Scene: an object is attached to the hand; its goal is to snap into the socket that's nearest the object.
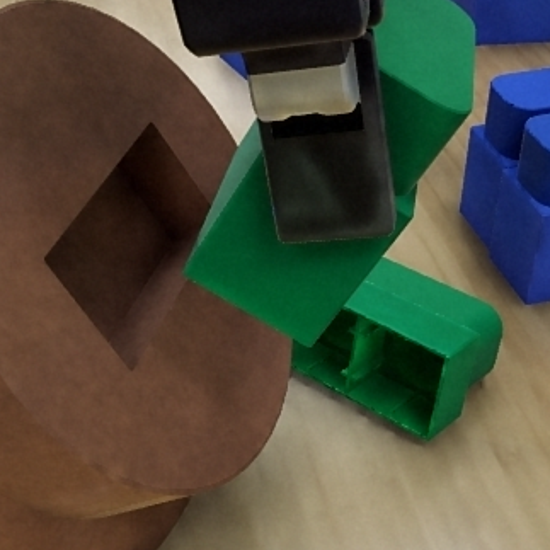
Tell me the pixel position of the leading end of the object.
(271, 237)

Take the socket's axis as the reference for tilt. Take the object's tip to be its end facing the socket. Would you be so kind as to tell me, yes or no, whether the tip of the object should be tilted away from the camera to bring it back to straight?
No

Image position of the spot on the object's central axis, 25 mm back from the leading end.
(328, 155)

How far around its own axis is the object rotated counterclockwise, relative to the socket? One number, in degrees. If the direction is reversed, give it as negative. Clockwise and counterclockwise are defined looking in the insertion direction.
2

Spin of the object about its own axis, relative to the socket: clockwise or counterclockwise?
Counterclockwise

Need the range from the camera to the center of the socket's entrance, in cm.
27.5 cm

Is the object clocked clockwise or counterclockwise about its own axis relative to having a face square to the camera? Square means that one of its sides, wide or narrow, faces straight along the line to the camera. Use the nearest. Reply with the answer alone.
Counterclockwise

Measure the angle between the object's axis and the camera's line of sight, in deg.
60

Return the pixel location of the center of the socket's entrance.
(142, 238)

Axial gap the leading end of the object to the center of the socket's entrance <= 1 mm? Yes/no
No

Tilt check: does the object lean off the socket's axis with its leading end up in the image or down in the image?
Down

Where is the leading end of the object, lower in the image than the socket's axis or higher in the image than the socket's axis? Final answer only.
Lower

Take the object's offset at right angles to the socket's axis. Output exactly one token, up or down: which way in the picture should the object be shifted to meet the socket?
up

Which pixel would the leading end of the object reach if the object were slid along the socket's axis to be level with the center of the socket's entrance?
(157, 283)

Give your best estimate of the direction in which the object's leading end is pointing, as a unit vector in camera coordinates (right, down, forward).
[-0.46, 0.68, 0.57]

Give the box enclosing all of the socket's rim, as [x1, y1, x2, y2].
[42, 120, 221, 372]
